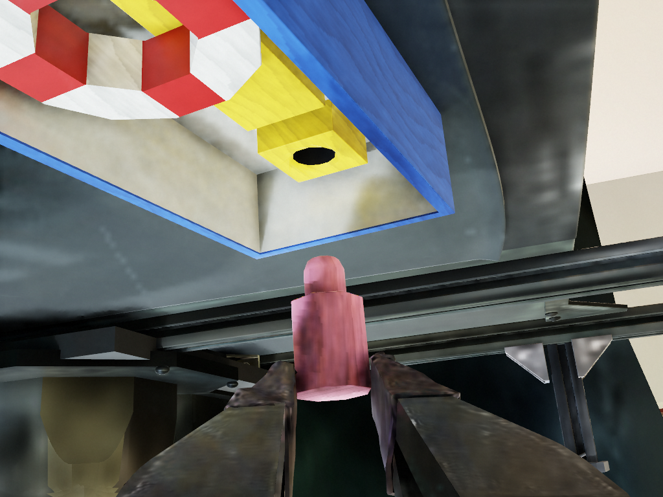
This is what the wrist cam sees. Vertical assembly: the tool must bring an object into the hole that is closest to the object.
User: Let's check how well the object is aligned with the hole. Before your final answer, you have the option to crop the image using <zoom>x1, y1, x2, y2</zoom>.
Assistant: <zoom>130, 50, 520, 440</zoom>
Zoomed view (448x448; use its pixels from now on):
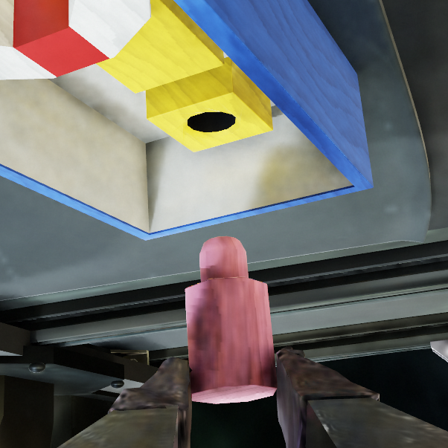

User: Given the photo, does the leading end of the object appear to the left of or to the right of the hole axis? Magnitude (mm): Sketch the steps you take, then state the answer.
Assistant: Leading end at [221, 242], hole at [211, 125]
Gap along the axis ≈ 29.2 mm
Pushed straight in, it lands at [212, 121]
Its miss has a component of 1.2 px to the right
Scale that way ≈ 4.34 px/mm
Offset = 1.2 / 4.34 = 0.3 mm
Final answer: Right, 0.3 mm

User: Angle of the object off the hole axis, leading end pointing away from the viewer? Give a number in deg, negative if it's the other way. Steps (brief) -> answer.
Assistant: Leading end at [221, 242]
30 mm back along its center line: [232, 380]
If it were straight, that would be at [231, 382]
The difference has a component of 1.5 px toward the viewer
At about 0.61 px/mm, that's 1.5 / 0.61 = 2.5 mm
Its back end leans asin(2.5 / 30) = 5° that way, so its leading end points away from the viewer
Final answer: 5

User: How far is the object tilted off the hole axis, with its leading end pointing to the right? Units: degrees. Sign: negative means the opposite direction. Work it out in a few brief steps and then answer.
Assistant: Leading end at [221, 242]
30 mm back along its center line: [232, 380]
If it were straight, that would be at [231, 382]
The difference has a component of 0.8 px to the right
At about 4.94 px/mm, that's 0.8 / 4.94 = 0.2 mm
Its back end leans asin(0.2 / 30) = 0° that way
Final answer: 0
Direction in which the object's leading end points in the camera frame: [-0.08, -0.92, 0.39]
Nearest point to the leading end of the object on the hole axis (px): [220, 245]
